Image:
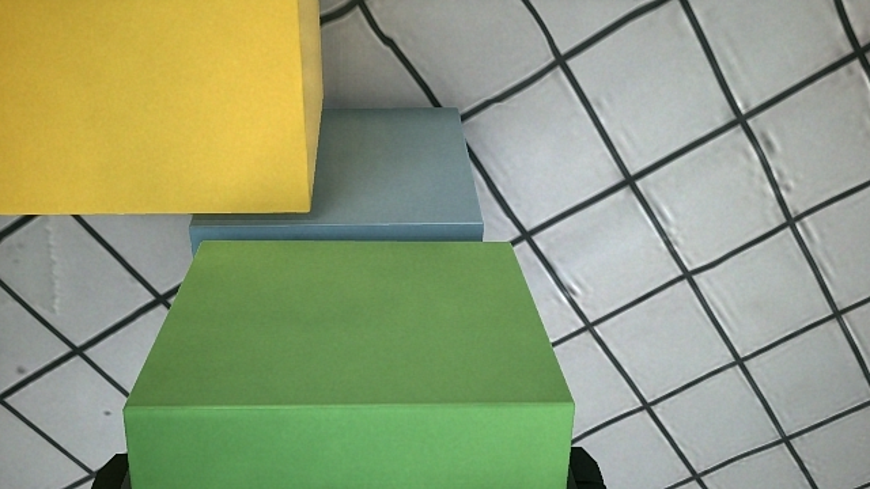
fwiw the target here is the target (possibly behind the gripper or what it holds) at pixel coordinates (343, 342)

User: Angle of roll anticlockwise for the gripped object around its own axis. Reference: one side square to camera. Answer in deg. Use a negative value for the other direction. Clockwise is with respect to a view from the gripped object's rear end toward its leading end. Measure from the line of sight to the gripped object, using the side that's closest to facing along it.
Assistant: 1
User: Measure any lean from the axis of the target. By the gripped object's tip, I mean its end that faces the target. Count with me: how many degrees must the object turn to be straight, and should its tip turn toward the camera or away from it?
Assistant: 10 degrees, toward the camera.
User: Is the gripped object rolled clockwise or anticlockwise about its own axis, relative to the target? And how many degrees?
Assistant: Clockwise, 1°
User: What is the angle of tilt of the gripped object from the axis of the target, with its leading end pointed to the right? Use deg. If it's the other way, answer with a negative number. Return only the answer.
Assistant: 0
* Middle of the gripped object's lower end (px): [357, 371]
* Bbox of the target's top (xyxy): [186, 222, 486, 446]
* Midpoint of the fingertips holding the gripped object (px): [353, 458]
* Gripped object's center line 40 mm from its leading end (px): [355, 471]
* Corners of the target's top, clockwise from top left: [186, 226], [486, 222], [472, 438], [219, 446]
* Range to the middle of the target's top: 22.9 cm
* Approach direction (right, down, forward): [-0.06, -0.53, 0.84]
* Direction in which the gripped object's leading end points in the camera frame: [-0.07, -0.38, 0.92]
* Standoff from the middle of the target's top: 11.4 mm
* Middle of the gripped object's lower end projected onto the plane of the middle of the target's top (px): [357, 342]
